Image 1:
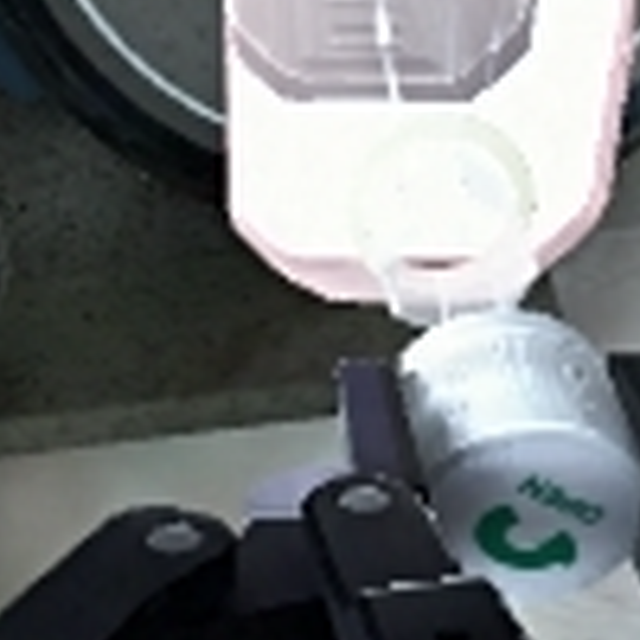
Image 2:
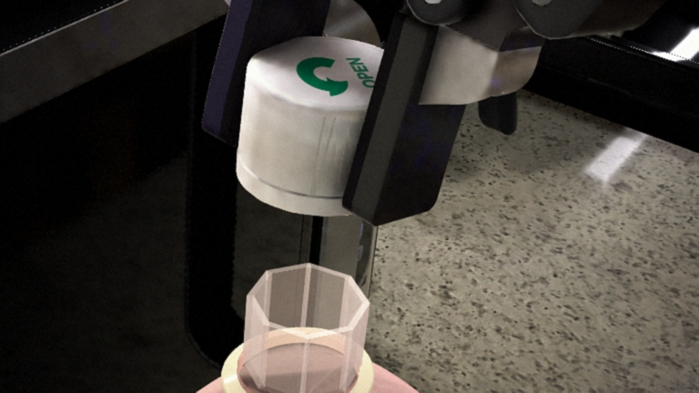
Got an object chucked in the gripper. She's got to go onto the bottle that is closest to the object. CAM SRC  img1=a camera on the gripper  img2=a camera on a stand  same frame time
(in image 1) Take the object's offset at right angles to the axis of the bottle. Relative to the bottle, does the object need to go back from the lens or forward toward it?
Forward toward the lens, 2.0 mm.

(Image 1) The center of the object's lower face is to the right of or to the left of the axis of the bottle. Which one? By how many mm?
Right, 0.5 mm

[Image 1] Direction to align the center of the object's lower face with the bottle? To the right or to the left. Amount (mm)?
Left, 0.5 mm

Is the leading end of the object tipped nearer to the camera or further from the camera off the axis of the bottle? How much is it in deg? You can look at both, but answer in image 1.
Nearer, 1 degree
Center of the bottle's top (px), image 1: [457, 270]
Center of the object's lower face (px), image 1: [491, 404]
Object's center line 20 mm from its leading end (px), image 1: [517, 505]
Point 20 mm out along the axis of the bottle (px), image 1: [474, 343]
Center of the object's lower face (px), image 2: [319, 174]
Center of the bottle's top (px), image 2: [308, 299]
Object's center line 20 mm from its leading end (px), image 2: [329, 83]
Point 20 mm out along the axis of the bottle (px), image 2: [317, 219]
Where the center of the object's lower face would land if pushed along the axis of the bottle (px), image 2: [306, 305]
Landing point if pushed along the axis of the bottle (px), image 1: [463, 280]

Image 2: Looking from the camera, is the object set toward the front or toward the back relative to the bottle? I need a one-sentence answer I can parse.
It is set toward the front.

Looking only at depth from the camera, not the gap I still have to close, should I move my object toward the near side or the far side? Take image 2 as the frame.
Toward the far side.
